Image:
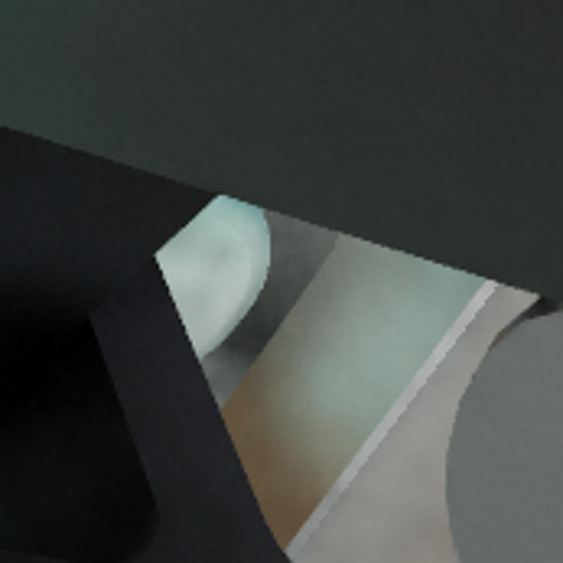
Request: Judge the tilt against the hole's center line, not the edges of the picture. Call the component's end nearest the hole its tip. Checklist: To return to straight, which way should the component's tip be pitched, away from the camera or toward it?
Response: The tip should be pitched 2.1° toward the camera.
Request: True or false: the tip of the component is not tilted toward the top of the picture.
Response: True
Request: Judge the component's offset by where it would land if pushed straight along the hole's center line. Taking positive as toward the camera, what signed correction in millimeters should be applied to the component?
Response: -2.2 mm
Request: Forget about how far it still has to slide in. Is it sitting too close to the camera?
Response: Yes
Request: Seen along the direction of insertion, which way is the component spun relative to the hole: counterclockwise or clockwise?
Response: It's spun counterclockwise.
